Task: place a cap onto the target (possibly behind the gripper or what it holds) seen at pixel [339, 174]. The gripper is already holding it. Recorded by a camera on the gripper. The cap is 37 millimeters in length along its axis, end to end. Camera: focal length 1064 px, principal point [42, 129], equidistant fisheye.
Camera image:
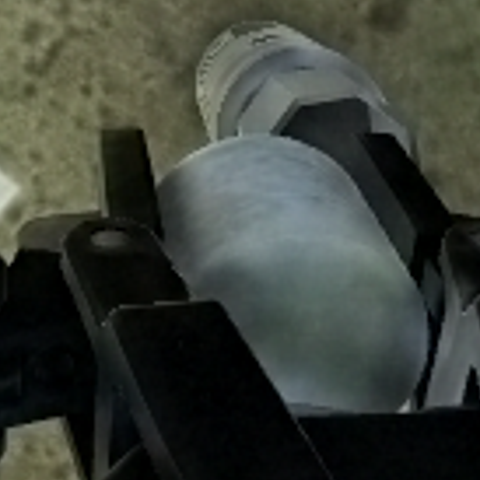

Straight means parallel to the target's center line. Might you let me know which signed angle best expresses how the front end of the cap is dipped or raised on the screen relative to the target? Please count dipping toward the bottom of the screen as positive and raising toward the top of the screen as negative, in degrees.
-10°
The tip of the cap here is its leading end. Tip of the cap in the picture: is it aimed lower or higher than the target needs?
higher
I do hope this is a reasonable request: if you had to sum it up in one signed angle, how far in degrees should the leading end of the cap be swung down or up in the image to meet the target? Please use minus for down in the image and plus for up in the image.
-10°
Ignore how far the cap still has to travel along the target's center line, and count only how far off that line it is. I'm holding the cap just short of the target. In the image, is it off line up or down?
down
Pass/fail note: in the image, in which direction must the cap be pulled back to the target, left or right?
Right
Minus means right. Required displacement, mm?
-16.2 mm
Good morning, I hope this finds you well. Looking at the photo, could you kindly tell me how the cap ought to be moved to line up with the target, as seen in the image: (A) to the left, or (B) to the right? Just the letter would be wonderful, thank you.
B
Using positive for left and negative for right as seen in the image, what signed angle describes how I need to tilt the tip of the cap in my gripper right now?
-3°
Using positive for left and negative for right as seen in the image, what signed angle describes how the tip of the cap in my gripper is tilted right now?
3°
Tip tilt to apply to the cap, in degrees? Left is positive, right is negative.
-3°
